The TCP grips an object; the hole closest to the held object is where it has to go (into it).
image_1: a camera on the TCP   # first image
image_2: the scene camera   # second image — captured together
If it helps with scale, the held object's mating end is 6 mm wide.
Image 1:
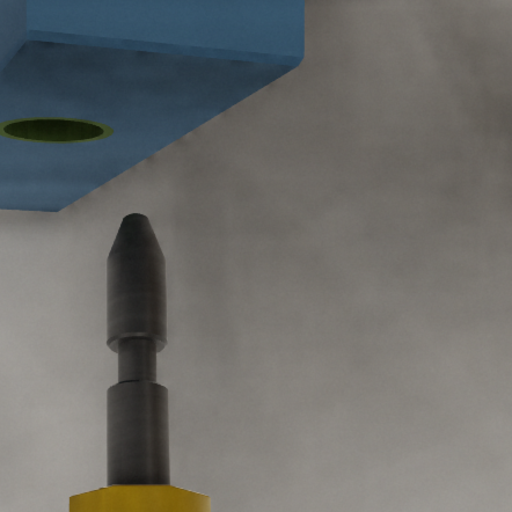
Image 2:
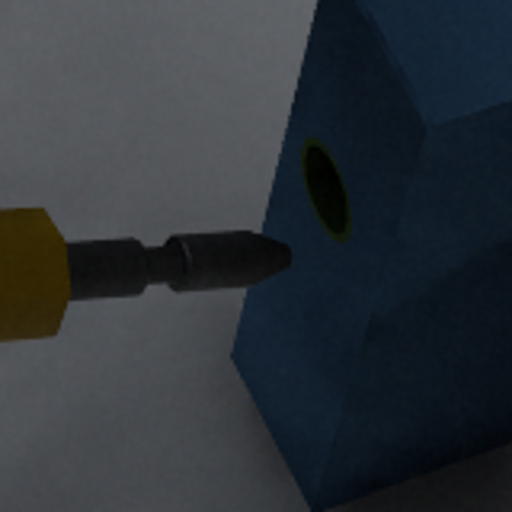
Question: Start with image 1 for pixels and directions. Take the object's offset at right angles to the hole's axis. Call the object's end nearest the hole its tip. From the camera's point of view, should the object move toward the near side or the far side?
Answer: Toward the far side.

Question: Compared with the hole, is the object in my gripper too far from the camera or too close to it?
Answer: It's too close to the camera.

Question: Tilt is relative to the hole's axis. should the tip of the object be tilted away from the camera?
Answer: no

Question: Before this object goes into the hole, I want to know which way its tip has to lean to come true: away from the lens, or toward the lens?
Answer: Toward the lens

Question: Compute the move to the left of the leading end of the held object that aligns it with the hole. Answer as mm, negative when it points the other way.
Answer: 8
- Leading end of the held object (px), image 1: (135, 217)
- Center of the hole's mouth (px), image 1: (53, 130)
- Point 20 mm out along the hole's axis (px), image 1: (54, 331)
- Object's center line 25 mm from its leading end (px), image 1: (138, 456)
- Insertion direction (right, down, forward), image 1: [0.00, -1.00, -0.04]
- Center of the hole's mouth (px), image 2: (326, 190)
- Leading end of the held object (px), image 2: (287, 255)
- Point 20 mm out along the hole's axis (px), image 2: (156, 245)
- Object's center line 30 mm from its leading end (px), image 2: (34, 274)
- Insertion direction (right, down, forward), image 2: [0.89, -0.30, 0.35]
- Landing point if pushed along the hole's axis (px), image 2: (361, 231)
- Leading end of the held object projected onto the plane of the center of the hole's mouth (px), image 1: (135, 130)

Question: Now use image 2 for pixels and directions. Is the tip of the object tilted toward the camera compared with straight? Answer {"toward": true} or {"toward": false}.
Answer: {"toward": false}
